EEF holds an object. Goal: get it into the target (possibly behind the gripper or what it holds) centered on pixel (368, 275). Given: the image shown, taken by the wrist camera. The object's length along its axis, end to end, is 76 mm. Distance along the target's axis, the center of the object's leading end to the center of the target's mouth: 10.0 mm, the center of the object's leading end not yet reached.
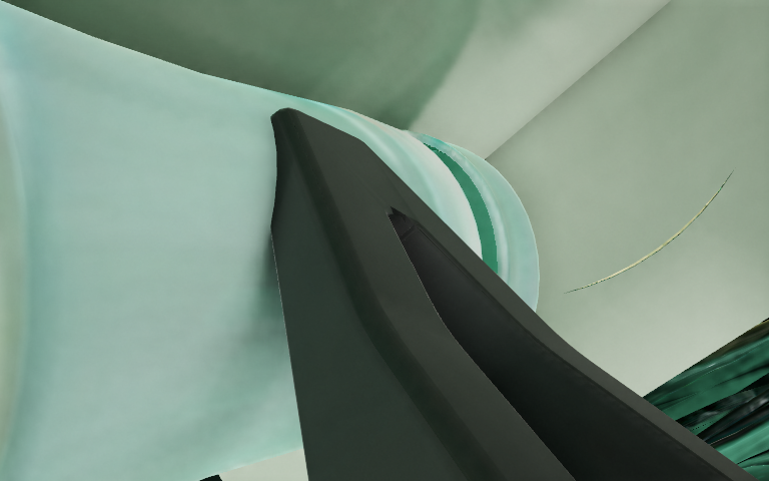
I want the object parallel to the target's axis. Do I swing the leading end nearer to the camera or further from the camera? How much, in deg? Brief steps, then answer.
Leading end at (342, 269)
50 mm back along its center line: (70, 276)
If it were straight, that would be at (42, 205)
The difference has a component of 35.3 px nearer to the camera
At about 5.52 px/mm, that's 35.3 / 5.52 = 6.4 mm
Its back end leans asin(6.4 / 50) = 7° that way, so its leading end points further from the camera
Final answer: nearer, 7°
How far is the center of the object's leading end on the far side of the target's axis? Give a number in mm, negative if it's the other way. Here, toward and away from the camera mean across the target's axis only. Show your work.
Leading end at (342, 269), target at (368, 275)
Gap along the axis ≈ 10.0 mm
Pushed straight in, it lands at (379, 277)
Its miss has a component of 11.1 px nearer to the camera
Scale that way ≈ 4.8 px/mm
Offset = 11.1 / 4.8 = 2.3 mm
Final answer: -2.3
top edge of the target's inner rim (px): (398, 135)
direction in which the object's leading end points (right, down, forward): [0.49, 0.02, 0.87]
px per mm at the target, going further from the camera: 4.7
